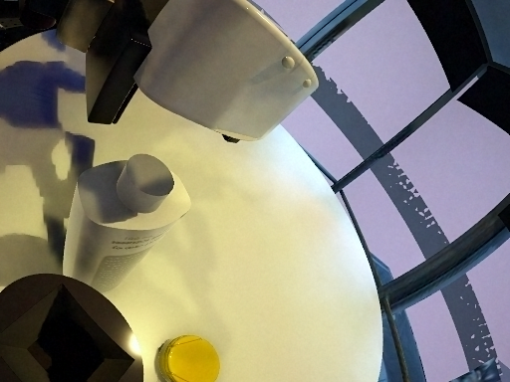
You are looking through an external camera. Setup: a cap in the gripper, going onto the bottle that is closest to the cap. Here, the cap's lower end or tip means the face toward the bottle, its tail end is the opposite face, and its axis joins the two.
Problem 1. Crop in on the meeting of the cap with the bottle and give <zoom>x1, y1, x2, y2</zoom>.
<zoom>0, 0, 300, 300</zoom>
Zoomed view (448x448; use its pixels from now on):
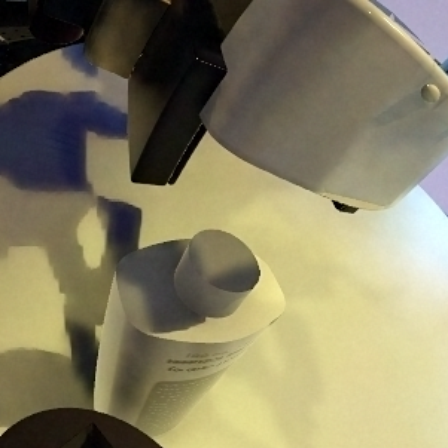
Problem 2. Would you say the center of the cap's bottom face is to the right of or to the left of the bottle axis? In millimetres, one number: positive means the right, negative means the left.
0.3
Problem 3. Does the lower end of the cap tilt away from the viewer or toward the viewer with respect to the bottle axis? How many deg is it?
toward, 2 deg
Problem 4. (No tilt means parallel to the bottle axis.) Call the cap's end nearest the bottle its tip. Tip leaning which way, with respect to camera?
Toward the camera.
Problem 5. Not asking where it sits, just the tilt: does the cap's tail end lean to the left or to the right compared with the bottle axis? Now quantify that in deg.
left, 1 deg
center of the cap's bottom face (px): [311, 149]
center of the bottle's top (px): [226, 259]
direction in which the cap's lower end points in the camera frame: [-0.67, 0.61, 0.43]
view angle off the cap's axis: 73 deg
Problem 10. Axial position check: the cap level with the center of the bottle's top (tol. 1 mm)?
no
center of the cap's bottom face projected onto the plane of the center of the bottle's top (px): [226, 260]
